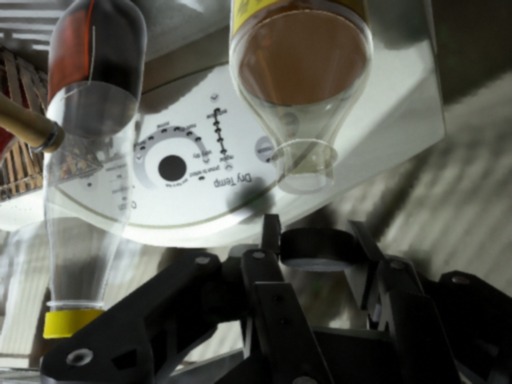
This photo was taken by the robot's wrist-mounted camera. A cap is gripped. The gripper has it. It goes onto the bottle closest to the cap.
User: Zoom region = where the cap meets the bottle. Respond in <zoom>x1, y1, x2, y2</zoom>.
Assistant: <zoom>240, 150, 390, 300</zoom>
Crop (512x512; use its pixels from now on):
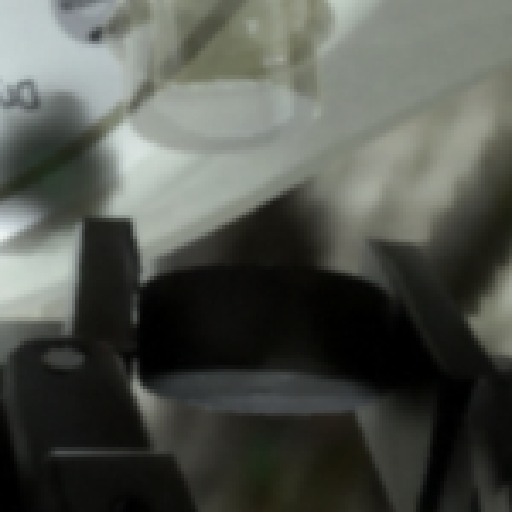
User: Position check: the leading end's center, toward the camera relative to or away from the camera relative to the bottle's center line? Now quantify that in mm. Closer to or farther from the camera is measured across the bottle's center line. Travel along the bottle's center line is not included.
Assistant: 4.8 mm away
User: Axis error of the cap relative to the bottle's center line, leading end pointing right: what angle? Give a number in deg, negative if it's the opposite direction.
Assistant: 4
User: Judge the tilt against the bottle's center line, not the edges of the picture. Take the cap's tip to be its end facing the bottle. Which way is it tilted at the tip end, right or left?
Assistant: right
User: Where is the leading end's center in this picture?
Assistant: (262, 297)
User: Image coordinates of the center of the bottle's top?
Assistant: (222, 119)
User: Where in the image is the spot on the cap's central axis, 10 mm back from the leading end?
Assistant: (261, 379)
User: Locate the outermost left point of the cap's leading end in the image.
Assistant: (138, 293)
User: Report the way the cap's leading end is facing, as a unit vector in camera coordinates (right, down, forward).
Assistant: [0.08, -0.93, 0.36]
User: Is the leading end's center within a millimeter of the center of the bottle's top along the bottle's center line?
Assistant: no
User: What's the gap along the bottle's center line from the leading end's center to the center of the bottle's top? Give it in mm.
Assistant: 21.6 mm
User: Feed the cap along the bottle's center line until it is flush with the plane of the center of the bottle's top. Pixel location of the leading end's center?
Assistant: (252, 133)
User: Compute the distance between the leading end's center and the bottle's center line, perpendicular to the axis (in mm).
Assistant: 6.0
